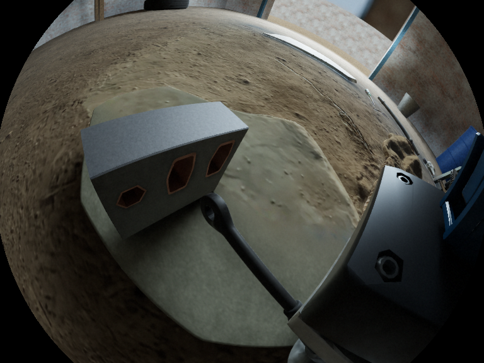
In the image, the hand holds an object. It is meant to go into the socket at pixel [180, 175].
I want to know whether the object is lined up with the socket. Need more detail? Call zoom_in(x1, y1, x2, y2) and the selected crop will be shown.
zoom_in(120, 140, 320, 340)
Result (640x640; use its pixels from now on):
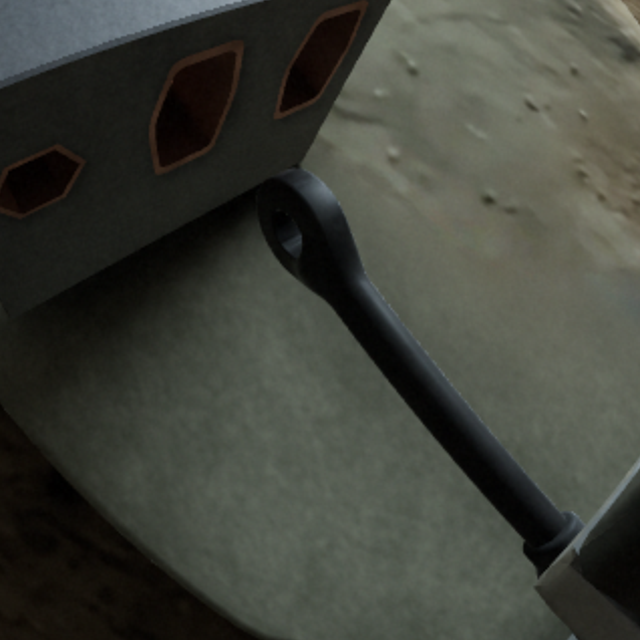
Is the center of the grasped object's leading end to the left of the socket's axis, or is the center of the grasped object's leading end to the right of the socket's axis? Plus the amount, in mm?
3.6 mm right
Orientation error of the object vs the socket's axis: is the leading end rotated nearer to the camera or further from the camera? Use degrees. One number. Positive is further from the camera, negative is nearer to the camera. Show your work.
If it were straight, the object would be seen about 73° from end-on
It's seen about 74° from end-on
Its back end leans 74 - 73 = 1° further from the camera, so its leading end points nearer to the camera
Answer: -1
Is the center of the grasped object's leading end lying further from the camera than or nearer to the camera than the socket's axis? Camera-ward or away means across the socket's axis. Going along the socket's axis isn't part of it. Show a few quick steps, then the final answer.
Leading end at [270, 180], socket at [192, 114]
Gap along the axis ≈ 11.5 mm
Pushed straight in, it lands at [231, 128]
Its miss has a component of 34.8 px further from the camera
Scale that way ≈ 2.7 px/mm
Offset = 34.8 / 2.7 = 12.9 mm
Answer: Further
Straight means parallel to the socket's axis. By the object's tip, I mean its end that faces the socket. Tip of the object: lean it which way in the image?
Left
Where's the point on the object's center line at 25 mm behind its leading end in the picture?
[361, 306]
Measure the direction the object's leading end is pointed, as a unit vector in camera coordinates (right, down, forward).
[-0.60, -0.77, 0.22]
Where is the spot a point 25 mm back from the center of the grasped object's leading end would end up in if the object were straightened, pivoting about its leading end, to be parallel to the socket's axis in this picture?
[368, 300]
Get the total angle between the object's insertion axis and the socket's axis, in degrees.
4
